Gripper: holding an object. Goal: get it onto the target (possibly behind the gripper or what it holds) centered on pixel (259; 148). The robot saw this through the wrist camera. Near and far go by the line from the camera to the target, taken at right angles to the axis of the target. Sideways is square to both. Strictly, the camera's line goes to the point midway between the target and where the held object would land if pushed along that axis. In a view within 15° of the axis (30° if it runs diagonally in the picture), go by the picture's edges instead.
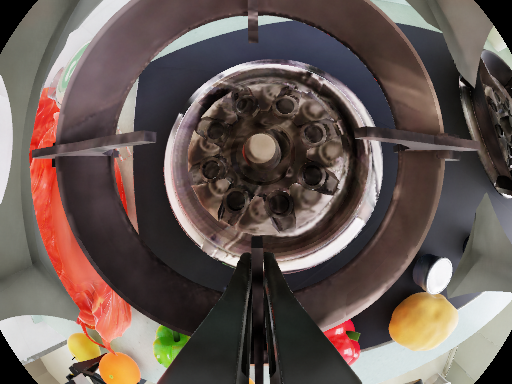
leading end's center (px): (255, 144)
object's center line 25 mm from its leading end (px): (255, 137)
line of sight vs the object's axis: 8.5°
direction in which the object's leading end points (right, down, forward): [0.00, -0.09, 1.00]

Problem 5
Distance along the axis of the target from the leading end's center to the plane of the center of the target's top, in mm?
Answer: Hard to tell from this far: about 35 to 52 mm. A closer look would help.
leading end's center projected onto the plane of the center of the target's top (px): (263, 158)

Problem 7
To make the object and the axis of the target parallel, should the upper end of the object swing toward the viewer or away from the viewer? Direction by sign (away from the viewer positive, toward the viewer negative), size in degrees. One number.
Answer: 11.9

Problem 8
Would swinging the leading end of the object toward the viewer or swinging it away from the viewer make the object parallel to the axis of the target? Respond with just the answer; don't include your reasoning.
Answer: toward

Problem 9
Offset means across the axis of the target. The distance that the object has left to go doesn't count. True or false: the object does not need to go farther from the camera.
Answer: False

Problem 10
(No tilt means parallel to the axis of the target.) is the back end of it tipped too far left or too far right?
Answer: right

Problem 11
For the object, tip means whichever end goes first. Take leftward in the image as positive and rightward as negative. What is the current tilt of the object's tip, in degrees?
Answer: 3.9°
